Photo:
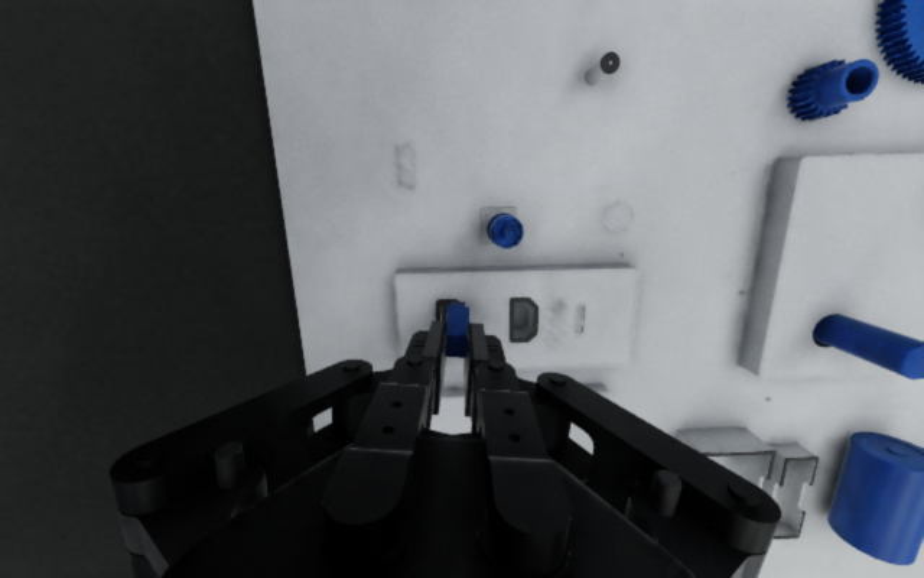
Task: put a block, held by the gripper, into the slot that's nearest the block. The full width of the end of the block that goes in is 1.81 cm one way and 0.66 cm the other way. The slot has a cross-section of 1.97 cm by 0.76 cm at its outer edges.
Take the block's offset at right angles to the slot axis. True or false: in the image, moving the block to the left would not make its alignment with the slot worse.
True
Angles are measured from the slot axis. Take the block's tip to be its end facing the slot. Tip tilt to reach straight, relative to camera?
5° away from the camera.
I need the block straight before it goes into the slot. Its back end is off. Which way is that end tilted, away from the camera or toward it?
Away from the camera.
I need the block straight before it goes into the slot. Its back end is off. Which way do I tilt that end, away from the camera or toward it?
Toward the camera.
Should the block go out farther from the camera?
Yes
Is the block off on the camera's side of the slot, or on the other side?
the camera's side
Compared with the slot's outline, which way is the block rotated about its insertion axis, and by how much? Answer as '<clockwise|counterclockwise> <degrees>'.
clockwise 6
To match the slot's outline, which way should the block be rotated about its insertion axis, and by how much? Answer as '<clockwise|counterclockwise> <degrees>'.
counterclockwise 6
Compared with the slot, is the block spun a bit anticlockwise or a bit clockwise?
clockwise
